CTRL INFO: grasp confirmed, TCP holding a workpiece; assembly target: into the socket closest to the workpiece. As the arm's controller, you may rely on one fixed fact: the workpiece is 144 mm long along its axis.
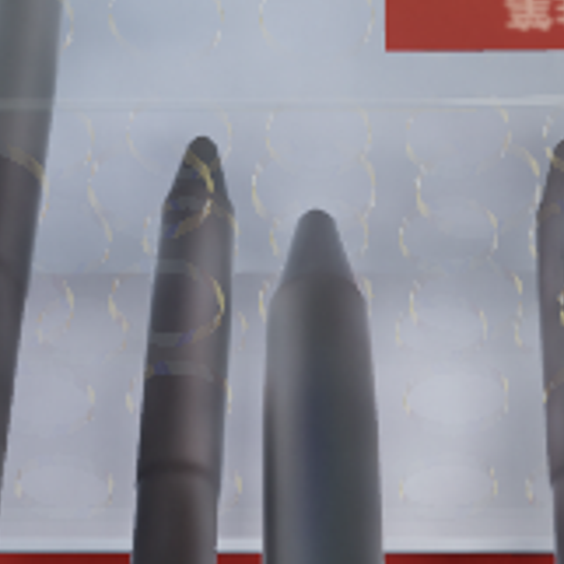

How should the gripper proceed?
It's lined up and straight, so push it straight in.
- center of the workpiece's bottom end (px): (315, 216)
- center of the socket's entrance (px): (314, 194)
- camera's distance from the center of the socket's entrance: 16.8 cm
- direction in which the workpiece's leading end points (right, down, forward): [-0.02, -0.84, 0.54]
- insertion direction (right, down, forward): [0.00, -0.84, 0.54]
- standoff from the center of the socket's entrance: 5 mm
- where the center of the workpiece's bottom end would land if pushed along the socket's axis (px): (316, 182)
